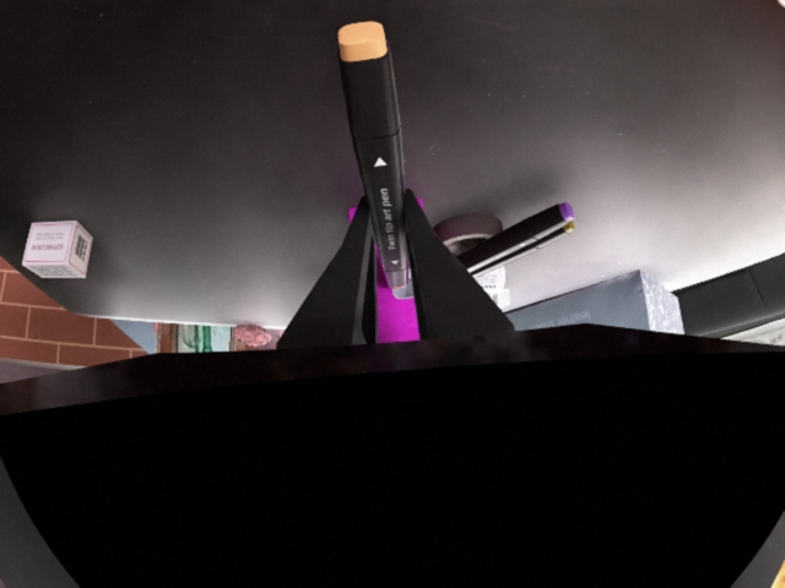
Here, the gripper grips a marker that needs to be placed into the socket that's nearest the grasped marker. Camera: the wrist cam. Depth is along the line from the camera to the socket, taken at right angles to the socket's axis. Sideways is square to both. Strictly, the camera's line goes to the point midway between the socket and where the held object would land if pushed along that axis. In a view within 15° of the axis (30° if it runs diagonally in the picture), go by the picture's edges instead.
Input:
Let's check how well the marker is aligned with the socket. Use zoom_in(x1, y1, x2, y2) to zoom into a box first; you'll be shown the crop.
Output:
zoom_in(320, 220, 450, 350)
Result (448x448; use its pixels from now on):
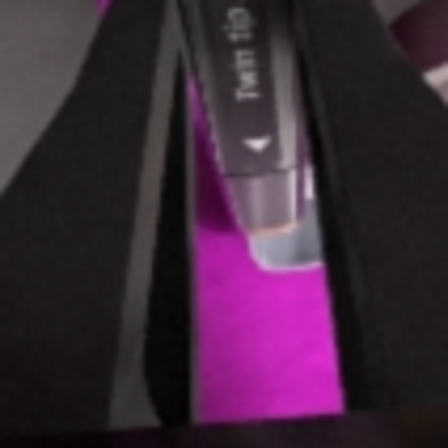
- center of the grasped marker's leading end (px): (267, 206)
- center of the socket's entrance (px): (298, 217)
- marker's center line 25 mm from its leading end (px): (258, 143)
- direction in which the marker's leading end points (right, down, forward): [0.07, 0.34, 0.94]
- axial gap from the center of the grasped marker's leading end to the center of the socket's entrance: 2.5 mm
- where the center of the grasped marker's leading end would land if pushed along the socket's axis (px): (269, 211)
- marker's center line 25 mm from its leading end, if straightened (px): (247, 159)
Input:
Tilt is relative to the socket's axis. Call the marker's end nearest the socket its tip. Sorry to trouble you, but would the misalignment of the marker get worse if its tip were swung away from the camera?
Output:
No
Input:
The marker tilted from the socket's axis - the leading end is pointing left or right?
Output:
left
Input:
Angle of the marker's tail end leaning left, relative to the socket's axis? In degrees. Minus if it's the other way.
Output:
-5.7
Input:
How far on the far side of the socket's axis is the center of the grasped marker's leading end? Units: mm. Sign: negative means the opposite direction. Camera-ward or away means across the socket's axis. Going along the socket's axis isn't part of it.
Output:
3.0
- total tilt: 6.9°
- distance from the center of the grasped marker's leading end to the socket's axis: 5.0 mm
